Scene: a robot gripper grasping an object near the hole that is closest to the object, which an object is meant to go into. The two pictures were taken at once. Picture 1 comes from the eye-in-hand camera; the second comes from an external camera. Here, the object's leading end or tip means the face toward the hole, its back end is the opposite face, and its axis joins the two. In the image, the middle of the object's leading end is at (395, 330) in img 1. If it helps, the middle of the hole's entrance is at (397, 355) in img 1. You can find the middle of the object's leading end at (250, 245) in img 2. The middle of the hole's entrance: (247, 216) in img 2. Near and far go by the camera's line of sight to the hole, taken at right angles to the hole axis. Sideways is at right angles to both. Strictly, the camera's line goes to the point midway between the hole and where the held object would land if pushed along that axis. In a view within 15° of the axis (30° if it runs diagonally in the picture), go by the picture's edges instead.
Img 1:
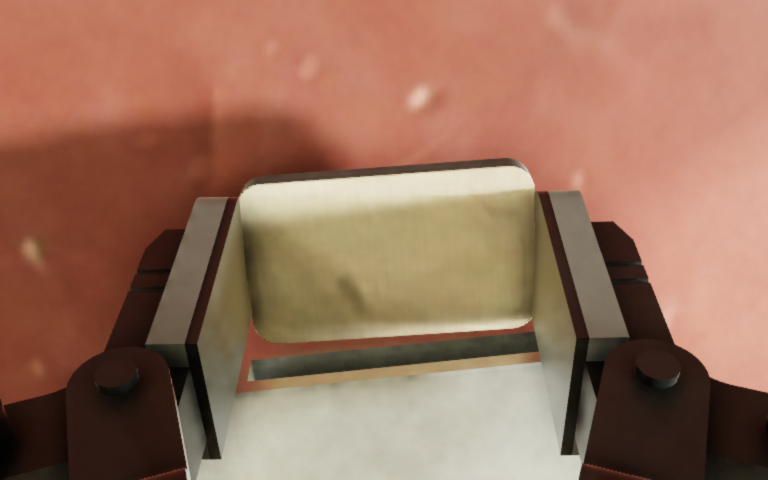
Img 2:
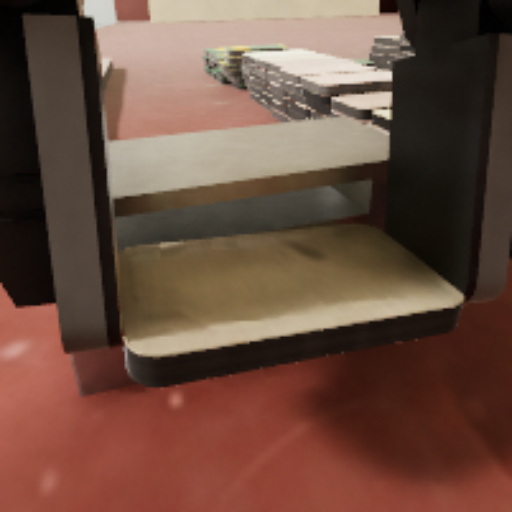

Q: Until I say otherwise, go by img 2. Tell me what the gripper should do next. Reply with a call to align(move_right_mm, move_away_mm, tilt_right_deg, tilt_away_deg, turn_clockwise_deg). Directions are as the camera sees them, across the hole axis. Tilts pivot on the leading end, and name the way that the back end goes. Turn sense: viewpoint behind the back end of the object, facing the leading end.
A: align(2.6, -3.9, 0, 0, -4)
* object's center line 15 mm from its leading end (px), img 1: (389, 249)
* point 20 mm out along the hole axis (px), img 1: (388, 244)
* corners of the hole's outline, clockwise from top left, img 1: (250, 360), (540, 330), (549, 350), (247, 381)
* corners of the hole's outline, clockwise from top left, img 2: (99, 220), (372, 179), (369, 213), (106, 258)
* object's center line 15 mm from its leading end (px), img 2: (281, 288)
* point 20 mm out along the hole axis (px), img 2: (290, 270)
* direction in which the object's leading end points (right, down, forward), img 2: [-0.31, -0.43, 0.85]
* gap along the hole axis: 2.4 mm
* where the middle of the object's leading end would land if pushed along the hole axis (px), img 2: (246, 240)
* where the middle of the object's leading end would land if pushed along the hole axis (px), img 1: (396, 342)
